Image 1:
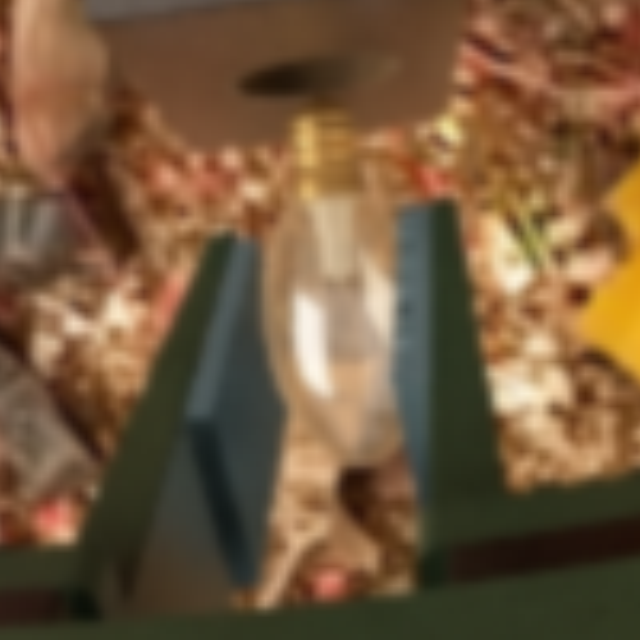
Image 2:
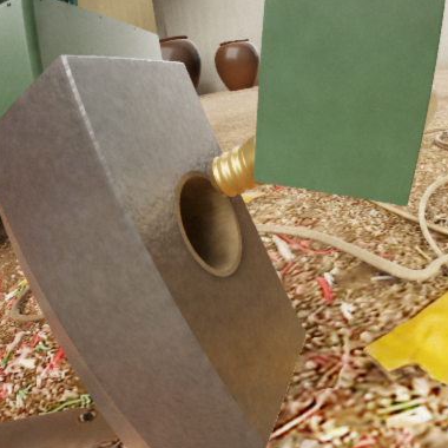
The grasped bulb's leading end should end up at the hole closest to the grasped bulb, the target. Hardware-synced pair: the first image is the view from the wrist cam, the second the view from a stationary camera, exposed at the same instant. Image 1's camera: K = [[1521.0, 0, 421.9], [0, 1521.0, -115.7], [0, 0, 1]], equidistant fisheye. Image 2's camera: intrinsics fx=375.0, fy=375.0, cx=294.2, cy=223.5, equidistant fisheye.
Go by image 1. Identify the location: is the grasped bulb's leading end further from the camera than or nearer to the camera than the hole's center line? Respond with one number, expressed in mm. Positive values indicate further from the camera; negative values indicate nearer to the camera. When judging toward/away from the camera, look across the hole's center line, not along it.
-8.0
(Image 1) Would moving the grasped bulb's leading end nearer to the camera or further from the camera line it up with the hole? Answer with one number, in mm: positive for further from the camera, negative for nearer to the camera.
8.0
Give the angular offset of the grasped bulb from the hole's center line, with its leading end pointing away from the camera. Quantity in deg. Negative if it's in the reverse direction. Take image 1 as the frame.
1
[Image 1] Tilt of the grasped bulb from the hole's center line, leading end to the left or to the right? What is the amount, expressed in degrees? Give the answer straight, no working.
right, 1 degree
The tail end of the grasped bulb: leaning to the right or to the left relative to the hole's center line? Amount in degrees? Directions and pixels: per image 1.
left, 1 degree
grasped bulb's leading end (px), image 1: (317, 99)
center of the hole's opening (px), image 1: (314, 77)
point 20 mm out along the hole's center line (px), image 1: (336, 222)
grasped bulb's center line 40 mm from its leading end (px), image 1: (355, 406)
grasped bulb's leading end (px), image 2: (214, 181)
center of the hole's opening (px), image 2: (211, 222)
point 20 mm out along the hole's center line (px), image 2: (293, 191)
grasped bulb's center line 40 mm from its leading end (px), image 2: (396, 105)
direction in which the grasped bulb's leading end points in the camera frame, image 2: [-0.88, 0.31, 0.35]
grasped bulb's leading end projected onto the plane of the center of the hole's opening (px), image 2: (196, 189)
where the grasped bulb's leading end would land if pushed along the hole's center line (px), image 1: (312, 64)
